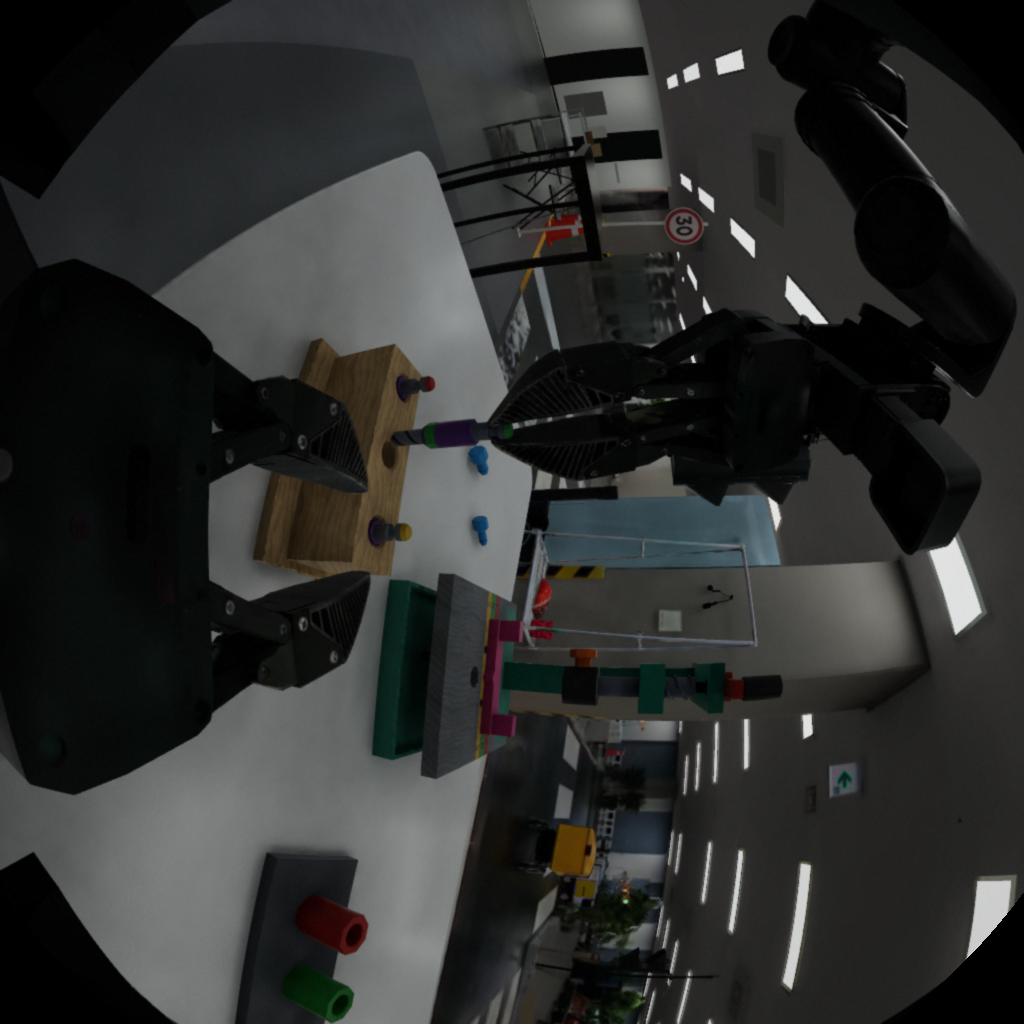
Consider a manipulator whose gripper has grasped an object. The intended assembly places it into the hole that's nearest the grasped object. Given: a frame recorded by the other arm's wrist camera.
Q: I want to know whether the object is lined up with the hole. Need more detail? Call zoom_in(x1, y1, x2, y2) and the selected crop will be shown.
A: zoom_in(350, 390, 460, 500)
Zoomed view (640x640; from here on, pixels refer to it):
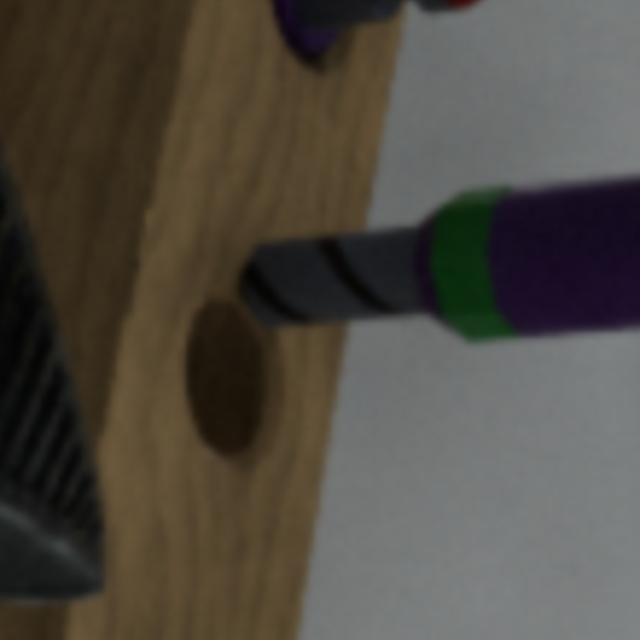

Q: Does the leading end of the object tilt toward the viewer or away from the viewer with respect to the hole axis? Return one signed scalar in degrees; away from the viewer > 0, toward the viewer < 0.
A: -0.4

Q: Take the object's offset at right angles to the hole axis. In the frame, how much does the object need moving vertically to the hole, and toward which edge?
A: 9.2 mm, toward the bottom edge

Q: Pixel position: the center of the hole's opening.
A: [236, 377]

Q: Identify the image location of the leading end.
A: [243, 287]

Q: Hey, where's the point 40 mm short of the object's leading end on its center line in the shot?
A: [594, 255]

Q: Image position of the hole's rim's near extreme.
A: [188, 383]

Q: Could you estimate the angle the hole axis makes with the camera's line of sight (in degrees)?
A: 57.7°

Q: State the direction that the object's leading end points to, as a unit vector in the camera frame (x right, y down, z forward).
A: [-0.96, 0.01, 0.28]

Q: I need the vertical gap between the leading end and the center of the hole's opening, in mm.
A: 1.5 mm

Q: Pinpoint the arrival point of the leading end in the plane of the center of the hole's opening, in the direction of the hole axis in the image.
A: [231, 289]
